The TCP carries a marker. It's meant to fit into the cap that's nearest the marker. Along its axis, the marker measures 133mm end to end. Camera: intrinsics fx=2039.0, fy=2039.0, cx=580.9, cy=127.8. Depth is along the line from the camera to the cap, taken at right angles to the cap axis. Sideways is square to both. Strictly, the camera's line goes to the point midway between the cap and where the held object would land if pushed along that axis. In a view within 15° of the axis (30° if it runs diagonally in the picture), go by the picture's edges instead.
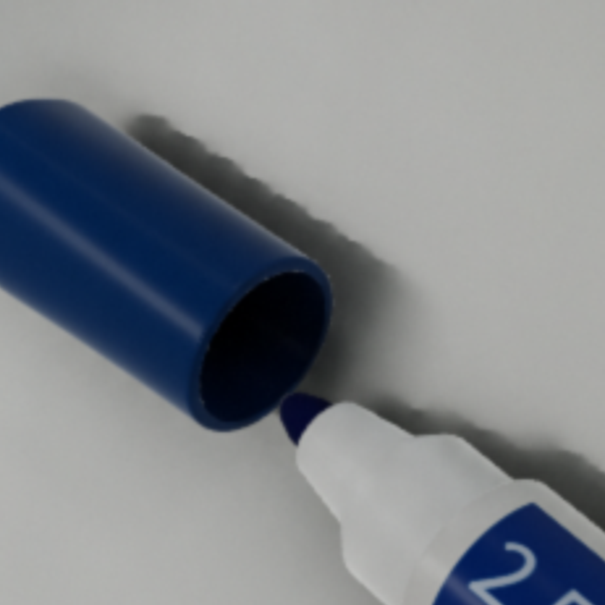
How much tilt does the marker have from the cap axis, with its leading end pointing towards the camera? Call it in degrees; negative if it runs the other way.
-5

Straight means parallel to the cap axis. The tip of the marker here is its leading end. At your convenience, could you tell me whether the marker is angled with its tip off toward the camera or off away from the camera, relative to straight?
Away

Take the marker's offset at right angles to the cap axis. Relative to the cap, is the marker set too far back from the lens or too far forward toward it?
Too far back from the lens, 1 mm.

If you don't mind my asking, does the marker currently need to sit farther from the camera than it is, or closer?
closer

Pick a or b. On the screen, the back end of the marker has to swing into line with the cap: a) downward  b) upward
b

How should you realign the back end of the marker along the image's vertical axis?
Tilt it up

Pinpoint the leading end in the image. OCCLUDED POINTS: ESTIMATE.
(285, 399)

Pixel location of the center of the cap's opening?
(264, 347)

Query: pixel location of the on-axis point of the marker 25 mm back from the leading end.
(487, 574)

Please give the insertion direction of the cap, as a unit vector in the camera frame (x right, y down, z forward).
[-0.77, -0.42, 0.49]

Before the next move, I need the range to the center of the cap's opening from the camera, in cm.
17.0 cm

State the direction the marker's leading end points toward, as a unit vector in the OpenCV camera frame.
[-0.69, -0.44, 0.58]

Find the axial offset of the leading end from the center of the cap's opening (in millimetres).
4 mm

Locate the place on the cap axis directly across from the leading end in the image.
(295, 368)

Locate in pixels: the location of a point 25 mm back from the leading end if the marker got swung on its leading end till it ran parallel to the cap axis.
(515, 559)

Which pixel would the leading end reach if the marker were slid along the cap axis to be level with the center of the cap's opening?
(254, 378)

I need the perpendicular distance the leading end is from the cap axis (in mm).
3 mm
